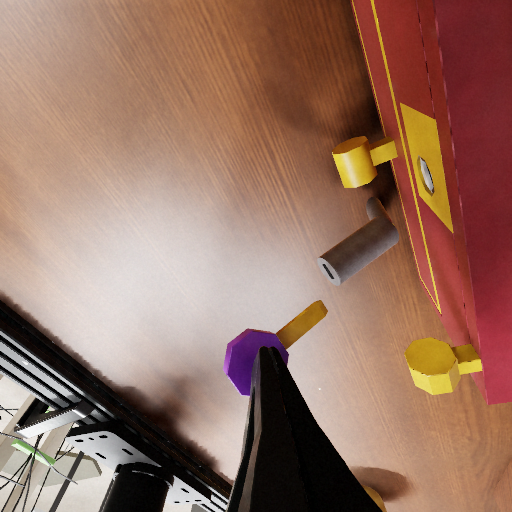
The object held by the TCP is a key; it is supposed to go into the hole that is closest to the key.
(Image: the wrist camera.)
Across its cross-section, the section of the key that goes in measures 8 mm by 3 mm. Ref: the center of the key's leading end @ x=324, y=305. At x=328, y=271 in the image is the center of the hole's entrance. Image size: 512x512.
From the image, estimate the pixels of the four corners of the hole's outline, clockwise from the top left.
x=321, y=264, x=325, y=264, x=335, y=279, x=331, y=279
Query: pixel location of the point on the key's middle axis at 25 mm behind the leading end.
x=283, y=339
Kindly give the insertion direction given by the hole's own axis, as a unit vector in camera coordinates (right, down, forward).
[0.82, -0.55, 0.17]
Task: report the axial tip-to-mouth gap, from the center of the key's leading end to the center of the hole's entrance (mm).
14
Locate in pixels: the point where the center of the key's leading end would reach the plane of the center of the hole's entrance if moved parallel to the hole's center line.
x=346, y=288
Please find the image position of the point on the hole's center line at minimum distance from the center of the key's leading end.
x=306, y=287
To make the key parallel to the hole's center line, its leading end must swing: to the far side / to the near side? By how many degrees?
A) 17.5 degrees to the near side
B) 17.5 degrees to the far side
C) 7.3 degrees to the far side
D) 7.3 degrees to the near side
D
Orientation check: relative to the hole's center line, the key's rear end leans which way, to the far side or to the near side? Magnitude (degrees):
7.3 degrees to the near side
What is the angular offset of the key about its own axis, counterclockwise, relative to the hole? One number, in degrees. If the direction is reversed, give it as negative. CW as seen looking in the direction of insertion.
-2.6
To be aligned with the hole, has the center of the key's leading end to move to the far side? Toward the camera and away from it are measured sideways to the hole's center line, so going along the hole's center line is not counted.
Yes
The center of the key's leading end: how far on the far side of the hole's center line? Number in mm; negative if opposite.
-6
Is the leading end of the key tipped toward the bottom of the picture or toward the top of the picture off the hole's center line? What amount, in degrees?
2.5 degrees up
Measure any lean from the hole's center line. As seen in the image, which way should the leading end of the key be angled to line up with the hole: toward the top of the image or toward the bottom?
bottom
